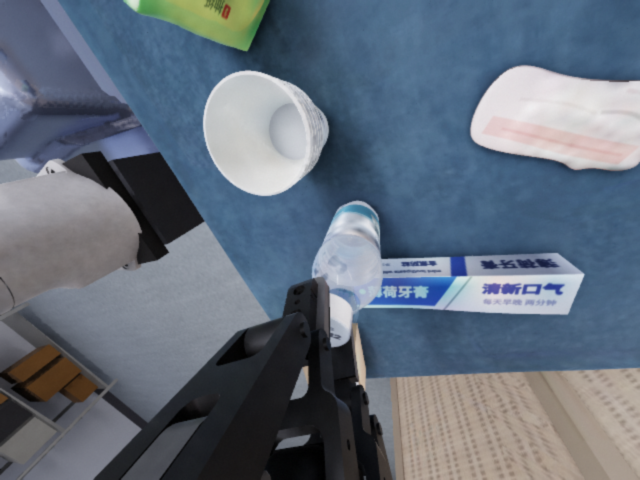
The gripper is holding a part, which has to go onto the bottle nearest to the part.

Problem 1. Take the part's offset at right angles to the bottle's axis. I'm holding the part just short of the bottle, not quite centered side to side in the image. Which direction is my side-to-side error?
Leftward.
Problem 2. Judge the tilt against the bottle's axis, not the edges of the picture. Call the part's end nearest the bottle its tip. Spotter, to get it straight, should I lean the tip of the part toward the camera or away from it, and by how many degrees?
Away from the camera, 7°
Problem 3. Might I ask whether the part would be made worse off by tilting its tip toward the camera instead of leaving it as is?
Yes
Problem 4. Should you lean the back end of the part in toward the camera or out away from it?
toward
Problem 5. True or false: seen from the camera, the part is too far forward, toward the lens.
True
